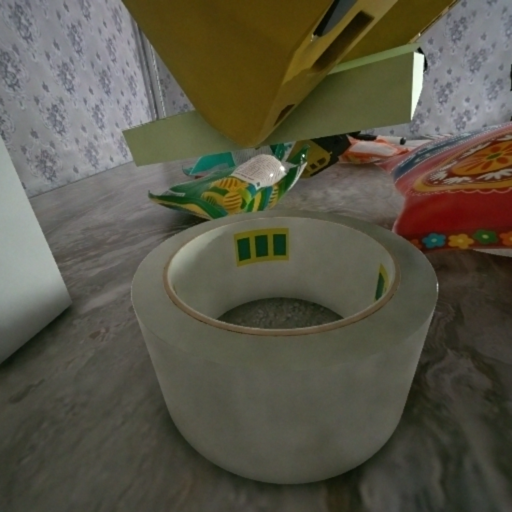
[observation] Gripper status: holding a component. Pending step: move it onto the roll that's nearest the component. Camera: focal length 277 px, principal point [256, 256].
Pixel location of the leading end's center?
[291, 124]
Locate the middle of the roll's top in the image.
[277, 254]
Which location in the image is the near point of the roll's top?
[272, 371]
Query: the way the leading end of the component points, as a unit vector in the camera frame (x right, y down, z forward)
[0.22, 0.85, 0.47]
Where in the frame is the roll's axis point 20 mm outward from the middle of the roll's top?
[275, 200]
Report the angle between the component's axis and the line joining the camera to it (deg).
85 degrees
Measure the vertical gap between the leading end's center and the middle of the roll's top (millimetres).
41.1 mm
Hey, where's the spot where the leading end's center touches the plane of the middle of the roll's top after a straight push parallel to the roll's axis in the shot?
[291, 234]
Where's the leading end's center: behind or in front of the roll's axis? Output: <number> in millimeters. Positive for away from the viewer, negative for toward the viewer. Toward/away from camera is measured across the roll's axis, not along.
17.8
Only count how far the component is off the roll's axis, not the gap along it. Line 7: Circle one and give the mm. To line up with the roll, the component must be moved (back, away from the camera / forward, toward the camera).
Forward, toward the camera, 17.8 mm
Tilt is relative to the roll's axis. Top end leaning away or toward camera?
toward
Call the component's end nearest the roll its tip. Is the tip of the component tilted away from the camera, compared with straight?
Yes
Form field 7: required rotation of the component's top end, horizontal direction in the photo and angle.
Right, 9°
